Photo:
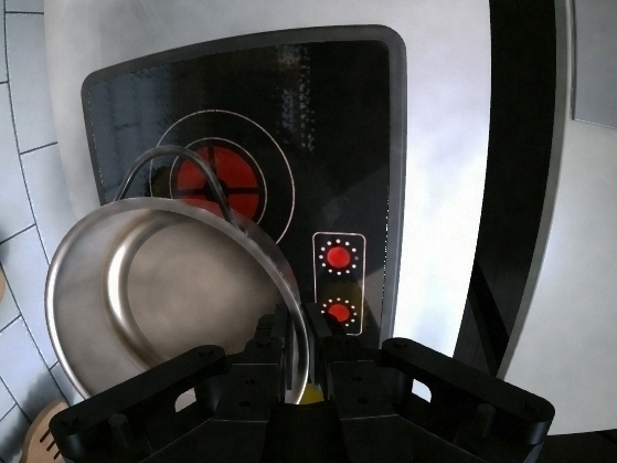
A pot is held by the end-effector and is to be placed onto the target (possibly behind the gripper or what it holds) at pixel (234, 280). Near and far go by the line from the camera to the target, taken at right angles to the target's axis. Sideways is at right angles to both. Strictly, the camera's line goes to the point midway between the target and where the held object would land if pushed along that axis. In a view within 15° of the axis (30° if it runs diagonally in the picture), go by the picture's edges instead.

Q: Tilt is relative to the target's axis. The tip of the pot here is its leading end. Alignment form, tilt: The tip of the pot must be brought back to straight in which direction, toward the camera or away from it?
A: The tip must be brought back 15° toward the camera.

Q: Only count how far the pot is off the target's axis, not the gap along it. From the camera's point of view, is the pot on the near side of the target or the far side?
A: The near side.

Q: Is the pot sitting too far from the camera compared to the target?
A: No

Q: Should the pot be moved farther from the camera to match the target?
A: Yes

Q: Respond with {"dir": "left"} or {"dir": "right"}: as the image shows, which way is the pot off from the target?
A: {"dir": "left"}

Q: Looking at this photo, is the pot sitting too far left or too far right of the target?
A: It's sitting too far left.

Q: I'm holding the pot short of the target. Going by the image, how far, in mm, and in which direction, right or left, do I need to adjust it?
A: 9 mm, right
